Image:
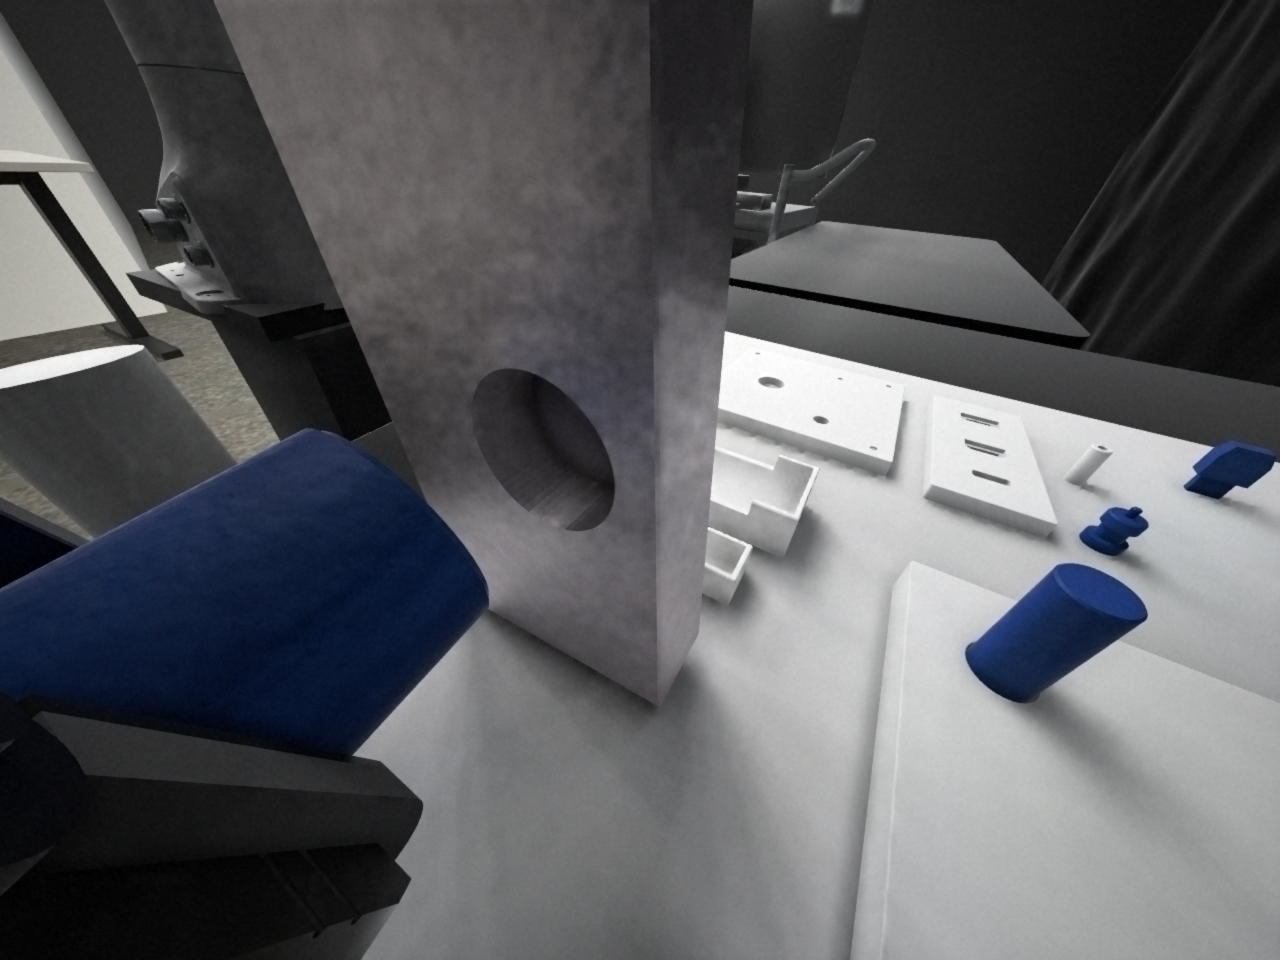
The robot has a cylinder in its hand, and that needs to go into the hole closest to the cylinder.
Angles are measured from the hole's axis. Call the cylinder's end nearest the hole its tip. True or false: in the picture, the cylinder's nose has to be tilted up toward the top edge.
False

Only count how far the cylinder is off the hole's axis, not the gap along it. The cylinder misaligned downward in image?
No

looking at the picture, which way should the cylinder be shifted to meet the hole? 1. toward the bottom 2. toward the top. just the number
1

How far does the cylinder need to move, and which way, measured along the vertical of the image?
3.0 mm toward the bottom

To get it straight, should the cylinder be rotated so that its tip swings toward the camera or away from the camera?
Away from the camera
